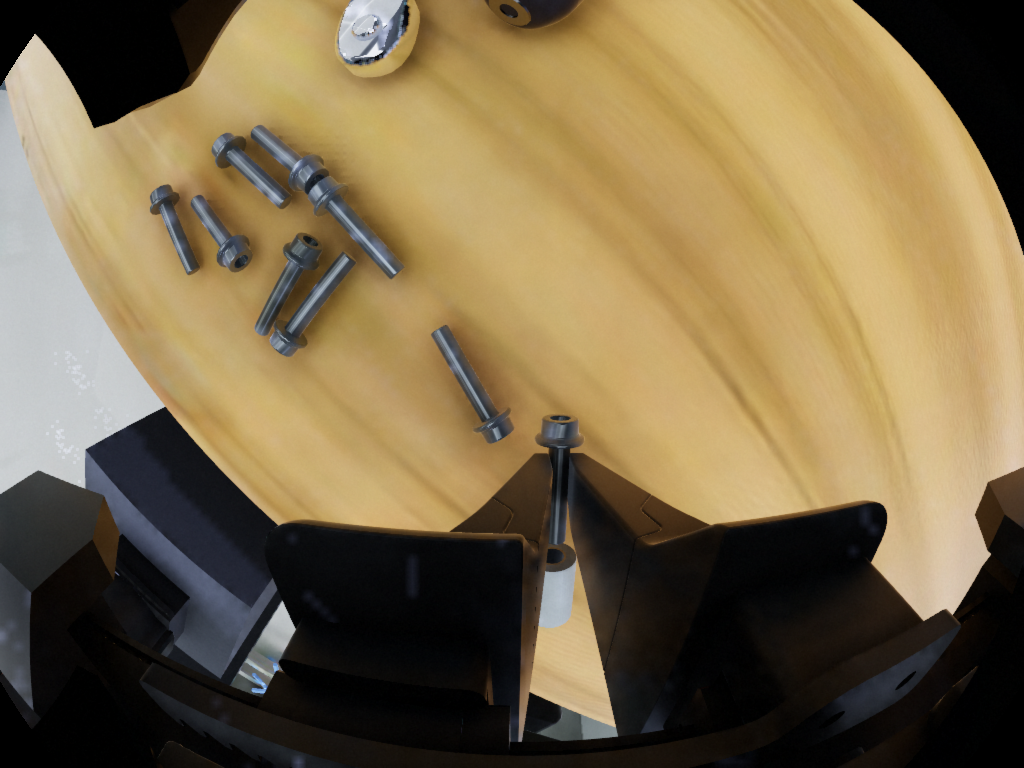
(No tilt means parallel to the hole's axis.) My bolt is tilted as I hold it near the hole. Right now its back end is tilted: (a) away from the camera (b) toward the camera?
a
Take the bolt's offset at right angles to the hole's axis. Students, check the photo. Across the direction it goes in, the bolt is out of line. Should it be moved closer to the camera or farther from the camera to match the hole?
Closer
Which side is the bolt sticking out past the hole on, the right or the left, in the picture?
right
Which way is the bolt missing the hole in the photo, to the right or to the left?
It's missing it to the right.
